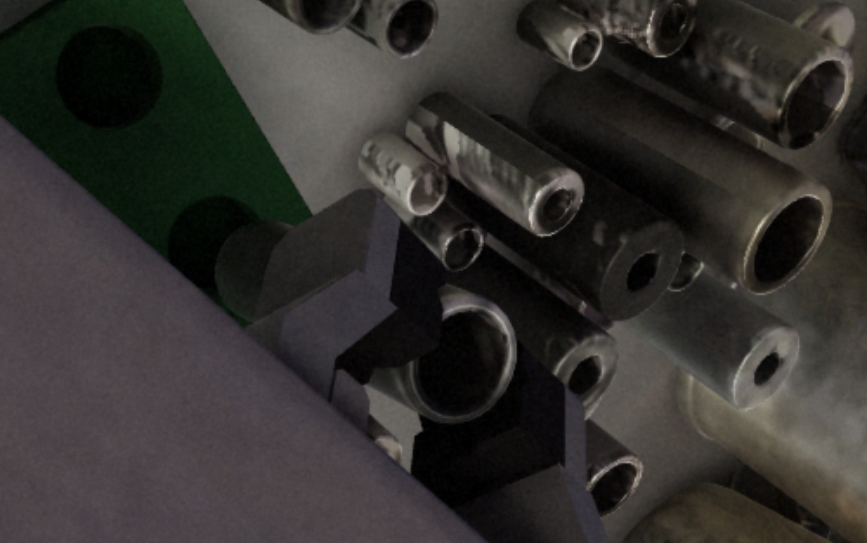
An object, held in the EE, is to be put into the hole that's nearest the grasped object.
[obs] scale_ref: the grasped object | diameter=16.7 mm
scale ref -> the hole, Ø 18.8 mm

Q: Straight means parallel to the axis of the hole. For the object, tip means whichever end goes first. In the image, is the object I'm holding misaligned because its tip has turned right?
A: No
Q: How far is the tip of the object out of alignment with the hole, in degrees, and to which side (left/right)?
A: 9.4 degrees, left
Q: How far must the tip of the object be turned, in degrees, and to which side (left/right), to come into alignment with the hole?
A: 9.4 degrees, right
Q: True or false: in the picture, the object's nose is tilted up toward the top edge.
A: True
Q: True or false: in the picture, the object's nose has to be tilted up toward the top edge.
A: False
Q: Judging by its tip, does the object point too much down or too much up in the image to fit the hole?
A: up
